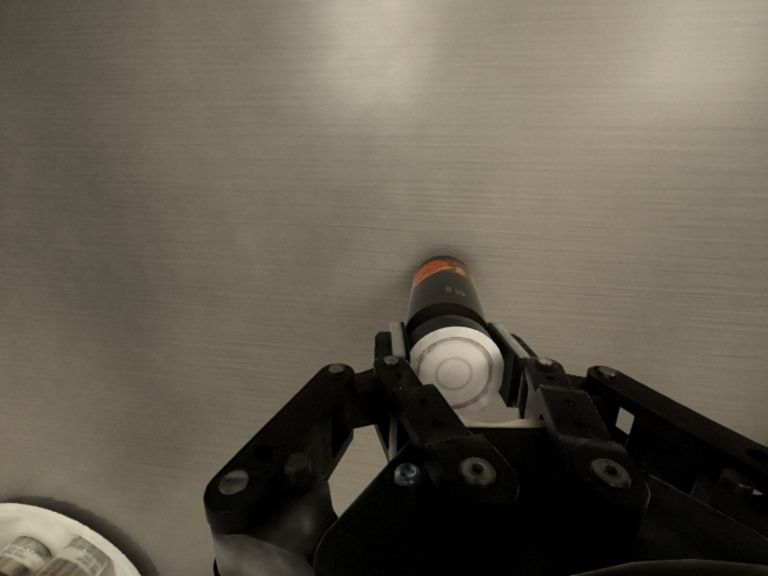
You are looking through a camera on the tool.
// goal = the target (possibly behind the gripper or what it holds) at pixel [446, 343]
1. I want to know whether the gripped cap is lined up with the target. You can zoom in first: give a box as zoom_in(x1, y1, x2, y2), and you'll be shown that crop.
zoom_in(360, 230, 540, 410)
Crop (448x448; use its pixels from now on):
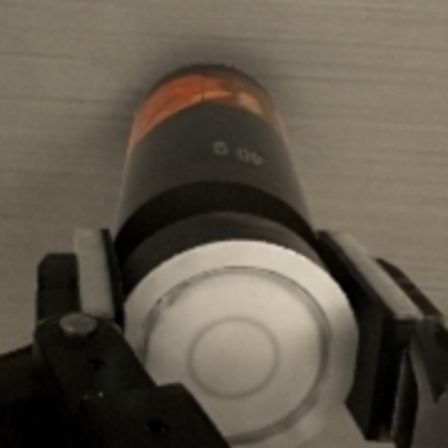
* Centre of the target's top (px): [214, 282]
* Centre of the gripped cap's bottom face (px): [219, 321]
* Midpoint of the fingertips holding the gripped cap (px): [202, 270]
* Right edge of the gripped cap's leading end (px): [335, 310]
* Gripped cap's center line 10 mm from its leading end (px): [230, 350]
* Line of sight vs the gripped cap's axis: 30 deg
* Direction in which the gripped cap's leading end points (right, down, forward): [-0.01, -0.28, 0.96]
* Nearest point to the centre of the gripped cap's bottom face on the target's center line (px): [216, 309]
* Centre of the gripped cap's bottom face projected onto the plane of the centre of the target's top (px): [217, 293]
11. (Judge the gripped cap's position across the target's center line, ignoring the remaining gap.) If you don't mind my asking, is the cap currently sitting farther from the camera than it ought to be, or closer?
farther
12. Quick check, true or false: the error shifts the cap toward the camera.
False
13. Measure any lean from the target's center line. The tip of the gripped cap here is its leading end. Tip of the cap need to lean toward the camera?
Yes
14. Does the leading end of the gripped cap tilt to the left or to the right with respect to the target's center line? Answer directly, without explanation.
Left
